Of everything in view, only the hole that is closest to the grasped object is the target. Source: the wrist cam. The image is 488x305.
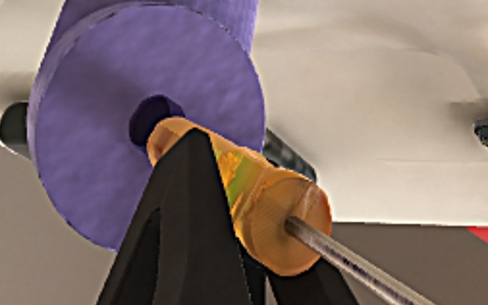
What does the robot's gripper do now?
Move the grasped object 2.7 mm left and 3.8 mm up in the image. Then slide it straight in.

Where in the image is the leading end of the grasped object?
[170, 143]

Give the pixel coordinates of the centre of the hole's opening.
[157, 126]

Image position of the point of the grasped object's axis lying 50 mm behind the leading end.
[280, 217]

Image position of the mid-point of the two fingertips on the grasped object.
[216, 158]

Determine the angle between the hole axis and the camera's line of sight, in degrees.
22.0°

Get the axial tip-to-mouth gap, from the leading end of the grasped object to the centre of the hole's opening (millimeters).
0.8 mm

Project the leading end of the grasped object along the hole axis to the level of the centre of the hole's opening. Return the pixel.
[169, 142]

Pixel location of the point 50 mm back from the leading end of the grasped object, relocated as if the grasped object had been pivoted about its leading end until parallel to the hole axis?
[279, 221]
